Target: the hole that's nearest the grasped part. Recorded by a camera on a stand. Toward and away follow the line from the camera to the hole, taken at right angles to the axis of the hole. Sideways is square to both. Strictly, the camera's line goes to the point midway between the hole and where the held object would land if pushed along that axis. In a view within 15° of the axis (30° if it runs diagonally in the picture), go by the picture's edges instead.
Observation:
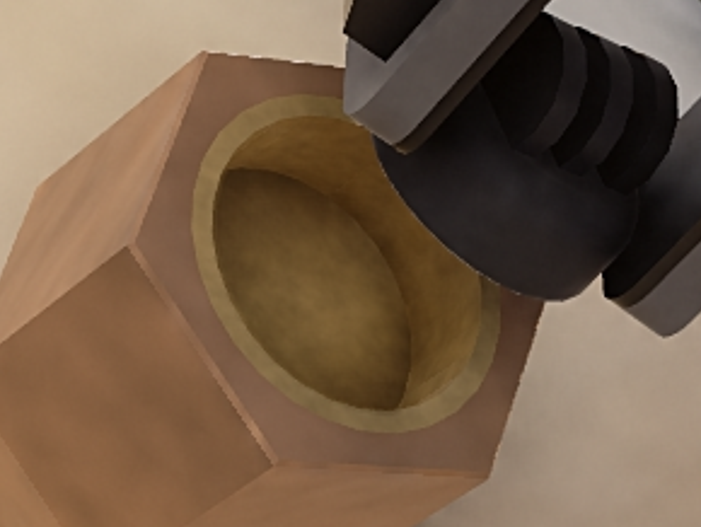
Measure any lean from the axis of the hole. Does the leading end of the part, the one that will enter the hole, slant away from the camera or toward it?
toward
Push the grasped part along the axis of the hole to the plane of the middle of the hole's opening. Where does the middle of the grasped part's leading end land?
[424, 237]
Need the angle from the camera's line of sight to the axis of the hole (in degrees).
42°
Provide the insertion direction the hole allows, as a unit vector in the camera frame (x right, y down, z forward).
[-0.51, 0.37, 0.78]
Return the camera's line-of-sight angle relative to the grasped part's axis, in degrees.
66°
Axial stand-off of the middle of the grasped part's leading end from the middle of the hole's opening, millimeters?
9.0 mm
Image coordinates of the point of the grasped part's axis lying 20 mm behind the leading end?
[610, 58]
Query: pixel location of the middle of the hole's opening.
[349, 261]
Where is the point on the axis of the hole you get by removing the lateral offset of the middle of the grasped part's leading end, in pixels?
[400, 224]
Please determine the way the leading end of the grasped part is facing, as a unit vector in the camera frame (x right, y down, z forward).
[-0.59, 0.65, 0.48]
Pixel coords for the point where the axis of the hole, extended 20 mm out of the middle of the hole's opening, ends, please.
[466, 177]
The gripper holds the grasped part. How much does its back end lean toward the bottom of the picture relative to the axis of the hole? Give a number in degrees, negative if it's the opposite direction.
-10
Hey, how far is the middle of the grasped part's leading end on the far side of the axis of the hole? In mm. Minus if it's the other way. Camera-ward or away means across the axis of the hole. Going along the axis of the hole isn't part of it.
+9.9
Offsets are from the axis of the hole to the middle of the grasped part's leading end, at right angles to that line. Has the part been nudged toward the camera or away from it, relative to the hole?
Away from it
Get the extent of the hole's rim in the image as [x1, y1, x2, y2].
[212, 116, 481, 410]
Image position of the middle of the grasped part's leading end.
[476, 199]
